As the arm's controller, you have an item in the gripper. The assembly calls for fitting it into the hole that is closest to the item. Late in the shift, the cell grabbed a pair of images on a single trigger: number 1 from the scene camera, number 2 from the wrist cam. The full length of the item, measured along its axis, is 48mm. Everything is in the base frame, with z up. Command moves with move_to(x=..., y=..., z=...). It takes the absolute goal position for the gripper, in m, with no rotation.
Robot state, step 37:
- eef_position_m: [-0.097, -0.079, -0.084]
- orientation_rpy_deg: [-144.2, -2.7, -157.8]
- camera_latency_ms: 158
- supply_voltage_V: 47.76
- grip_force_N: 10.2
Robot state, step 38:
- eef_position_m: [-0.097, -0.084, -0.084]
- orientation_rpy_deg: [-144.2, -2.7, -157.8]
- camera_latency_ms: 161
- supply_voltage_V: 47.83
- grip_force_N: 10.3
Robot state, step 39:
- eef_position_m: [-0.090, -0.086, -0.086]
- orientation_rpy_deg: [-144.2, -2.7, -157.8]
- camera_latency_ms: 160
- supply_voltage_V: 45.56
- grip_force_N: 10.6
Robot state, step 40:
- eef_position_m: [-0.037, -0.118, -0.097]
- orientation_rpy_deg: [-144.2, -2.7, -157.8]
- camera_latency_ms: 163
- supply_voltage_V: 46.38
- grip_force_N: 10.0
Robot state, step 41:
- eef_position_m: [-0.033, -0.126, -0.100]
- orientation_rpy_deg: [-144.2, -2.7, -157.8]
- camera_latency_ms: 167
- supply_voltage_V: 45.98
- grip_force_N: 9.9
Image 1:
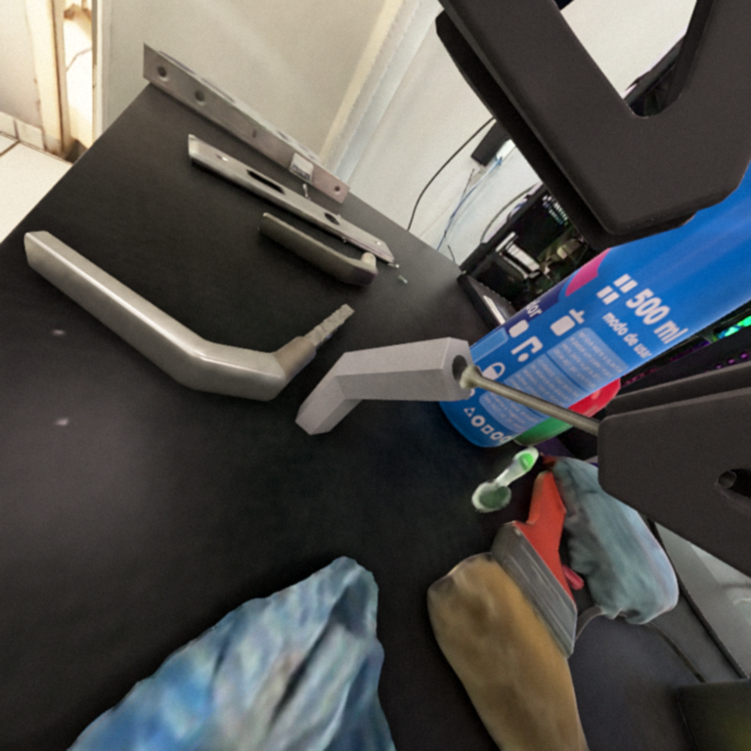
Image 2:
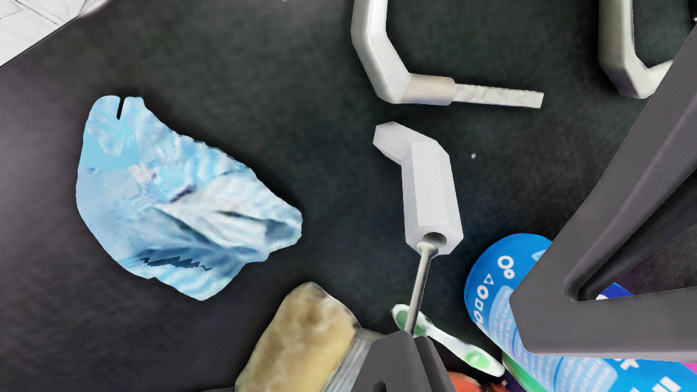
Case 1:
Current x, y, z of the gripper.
[-0.033, -0.126, -0.100]
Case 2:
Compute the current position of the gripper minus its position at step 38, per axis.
[0.064, -0.042, -0.016]
